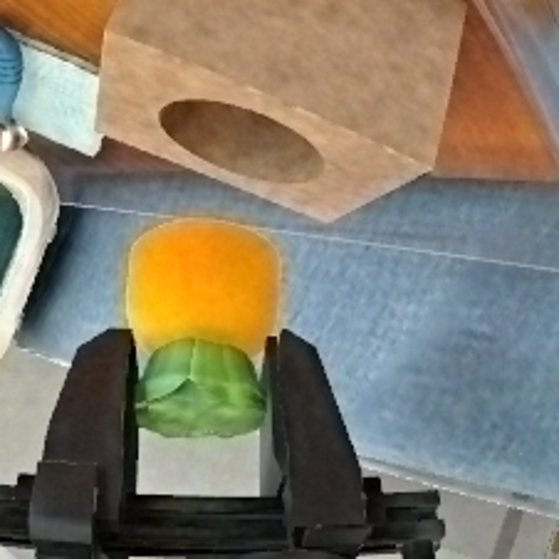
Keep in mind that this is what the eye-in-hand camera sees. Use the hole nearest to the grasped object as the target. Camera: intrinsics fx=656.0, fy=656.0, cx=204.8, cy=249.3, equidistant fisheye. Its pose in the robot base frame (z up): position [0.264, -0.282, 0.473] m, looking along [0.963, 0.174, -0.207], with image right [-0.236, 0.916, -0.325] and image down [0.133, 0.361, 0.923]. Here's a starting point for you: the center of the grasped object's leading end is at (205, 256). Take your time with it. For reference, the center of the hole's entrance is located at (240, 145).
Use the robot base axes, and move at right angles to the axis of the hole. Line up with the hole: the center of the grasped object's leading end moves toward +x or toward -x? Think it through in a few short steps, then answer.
Move to the right ≈ -0.9 mm, along [-0.18, 0.98, 0.00]
Move away from the viewer ≈ -12.7 mm, along [0.98, 0.18, 0.00]
x: -0.9 × -0.18 + -12.7 × 0.98 = -12.3 mm
Answer: -x
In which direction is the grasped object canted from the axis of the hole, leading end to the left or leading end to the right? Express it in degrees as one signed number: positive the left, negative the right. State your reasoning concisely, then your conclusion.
Leading end at (205, 256)
30 mm back along its center line: (199, 371)
If it were straight, that would be at (165, 371)
The difference has a component of 30.9 px to the right
At about 4.28 px/mm, that's 30.9 / 4.28 = 7.2 mm
Its rear end leans asin(7.2 / 30) = 14° that way, so its leading end points to the left
Answer: 14
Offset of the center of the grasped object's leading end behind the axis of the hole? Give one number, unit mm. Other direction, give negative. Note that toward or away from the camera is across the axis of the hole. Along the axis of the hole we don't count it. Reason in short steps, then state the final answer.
Leading end at (205, 256), hole at (240, 145)
Gap along the axis ≈ 25.8 mm
Pushed straight in, it lands at (238, 163)
Its miss has a component of 18.2 px away from the viewer
Scale that way ≈ 1.43 px/mm
Offset = 18.2 / 1.43 = 12.7 mm
Answer: 12.7
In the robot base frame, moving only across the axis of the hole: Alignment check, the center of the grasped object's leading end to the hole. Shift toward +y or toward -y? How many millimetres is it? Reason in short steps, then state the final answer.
Move to the right ≈ -0.9 mm, along [-0.18, 0.98, 0.00]
Move away from the viewer ≈ -12.7 mm, along [0.98, 0.18, 0.00]
y: -0.9 × 0.98 + -12.7 × 0.18 = -3.2 mm
Answer: 3.2 mm -y
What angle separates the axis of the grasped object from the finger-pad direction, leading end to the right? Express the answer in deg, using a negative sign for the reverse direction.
2
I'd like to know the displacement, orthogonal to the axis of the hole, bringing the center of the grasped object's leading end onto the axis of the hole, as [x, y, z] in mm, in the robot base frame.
[-12.4, -3.2, 0.0]
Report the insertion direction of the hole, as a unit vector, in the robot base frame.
[0.00, 0.00, -1.00]
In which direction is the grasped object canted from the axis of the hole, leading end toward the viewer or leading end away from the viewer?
Away
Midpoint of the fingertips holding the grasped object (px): (201, 355)
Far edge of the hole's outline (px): (231, 172)
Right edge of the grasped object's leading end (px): (277, 265)
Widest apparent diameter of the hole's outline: 175 px
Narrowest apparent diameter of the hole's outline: 65 px
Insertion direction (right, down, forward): [0.32, -0.92, 0.21]
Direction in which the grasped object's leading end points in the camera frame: [0.05, -0.87, 0.50]
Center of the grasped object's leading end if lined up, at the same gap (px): (205, 244)
